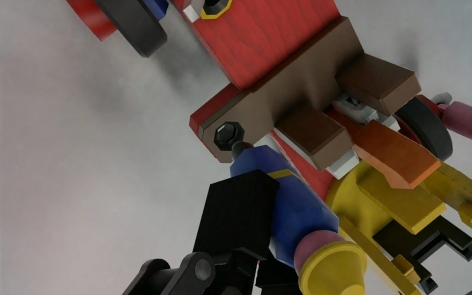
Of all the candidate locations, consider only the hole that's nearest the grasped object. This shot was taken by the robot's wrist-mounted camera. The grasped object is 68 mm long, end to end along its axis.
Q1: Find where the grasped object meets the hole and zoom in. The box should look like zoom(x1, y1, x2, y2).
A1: zoom(170, 50, 310, 190)
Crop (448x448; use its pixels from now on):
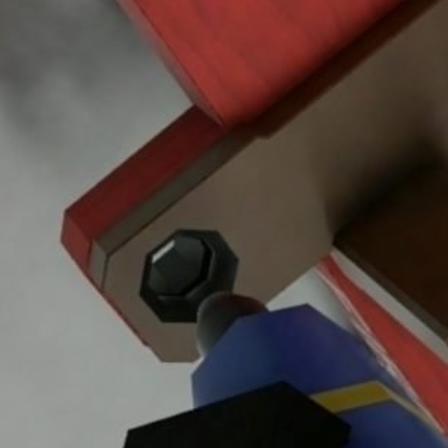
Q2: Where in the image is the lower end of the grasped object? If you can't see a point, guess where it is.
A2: (218, 311)
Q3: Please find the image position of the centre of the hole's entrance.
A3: (189, 277)
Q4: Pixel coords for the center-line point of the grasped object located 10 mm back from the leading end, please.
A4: (252, 356)
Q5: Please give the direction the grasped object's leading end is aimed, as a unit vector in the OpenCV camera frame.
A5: [-0.32, -0.43, 0.85]
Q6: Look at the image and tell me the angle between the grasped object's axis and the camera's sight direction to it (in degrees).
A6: 32
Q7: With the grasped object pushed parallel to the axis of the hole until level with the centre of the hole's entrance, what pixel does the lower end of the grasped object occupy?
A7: (146, 228)
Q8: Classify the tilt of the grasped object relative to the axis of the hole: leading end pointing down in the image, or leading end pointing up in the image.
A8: Up
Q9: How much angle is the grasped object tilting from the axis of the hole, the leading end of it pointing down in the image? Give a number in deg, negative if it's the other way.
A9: -2
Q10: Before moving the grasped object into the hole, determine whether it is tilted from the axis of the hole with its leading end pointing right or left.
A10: Right
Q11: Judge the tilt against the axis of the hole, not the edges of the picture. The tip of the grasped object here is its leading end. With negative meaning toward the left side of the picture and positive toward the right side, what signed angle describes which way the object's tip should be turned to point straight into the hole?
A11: -2°
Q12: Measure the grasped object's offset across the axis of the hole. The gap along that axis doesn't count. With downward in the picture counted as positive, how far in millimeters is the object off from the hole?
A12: -6.9 mm
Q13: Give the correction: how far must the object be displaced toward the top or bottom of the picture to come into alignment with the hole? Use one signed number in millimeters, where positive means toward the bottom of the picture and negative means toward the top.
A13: +6.9 mm
